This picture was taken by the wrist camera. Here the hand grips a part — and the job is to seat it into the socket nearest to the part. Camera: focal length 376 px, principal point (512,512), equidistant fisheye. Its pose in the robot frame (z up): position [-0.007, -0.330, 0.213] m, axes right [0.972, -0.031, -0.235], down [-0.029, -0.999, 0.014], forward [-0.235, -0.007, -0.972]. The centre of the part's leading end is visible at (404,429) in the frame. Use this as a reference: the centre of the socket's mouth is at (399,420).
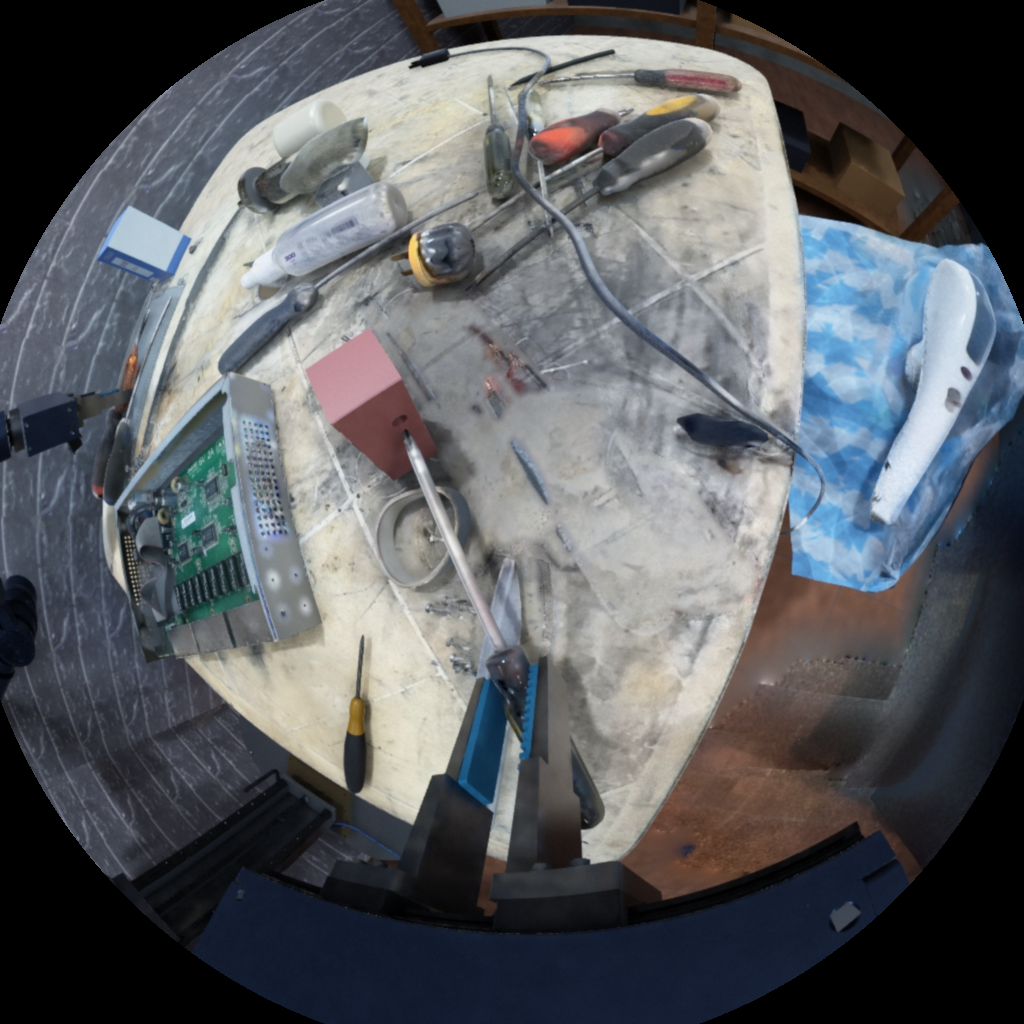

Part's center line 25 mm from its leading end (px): (425,480)
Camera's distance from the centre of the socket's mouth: 15.6 cm
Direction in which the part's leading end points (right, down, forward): [-0.42, -0.89, 0.16]
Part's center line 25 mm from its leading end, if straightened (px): (434,476)
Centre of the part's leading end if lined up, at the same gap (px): (400,422)
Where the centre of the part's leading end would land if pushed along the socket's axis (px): (403,427)
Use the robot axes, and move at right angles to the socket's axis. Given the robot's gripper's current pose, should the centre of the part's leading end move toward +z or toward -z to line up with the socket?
+z
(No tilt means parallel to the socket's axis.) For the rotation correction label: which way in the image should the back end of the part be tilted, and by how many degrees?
Right, 9°
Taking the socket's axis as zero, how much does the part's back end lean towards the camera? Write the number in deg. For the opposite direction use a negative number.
1
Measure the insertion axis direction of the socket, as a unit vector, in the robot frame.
[-0.54, 0.84, 0.00]
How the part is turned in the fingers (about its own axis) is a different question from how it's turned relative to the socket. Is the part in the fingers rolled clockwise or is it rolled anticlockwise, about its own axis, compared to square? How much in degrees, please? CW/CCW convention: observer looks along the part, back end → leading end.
Hard to tell from this view: probably between 37 deg clockwise and 2 deg anticlockwise. I'd look again from closer, or from another side.
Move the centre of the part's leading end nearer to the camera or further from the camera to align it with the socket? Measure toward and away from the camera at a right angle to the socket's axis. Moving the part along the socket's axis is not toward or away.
Nearer
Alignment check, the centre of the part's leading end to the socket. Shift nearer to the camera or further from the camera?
Nearer
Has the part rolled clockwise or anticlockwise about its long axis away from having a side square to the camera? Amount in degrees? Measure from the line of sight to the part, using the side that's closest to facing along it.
Unclear from this view: probably between 3 deg clockwise and 36 deg anticlockwise. I'd look again from closer, or from another side.
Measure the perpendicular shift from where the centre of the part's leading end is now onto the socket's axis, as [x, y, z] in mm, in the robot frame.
[2.0, 1.3, 7.0]
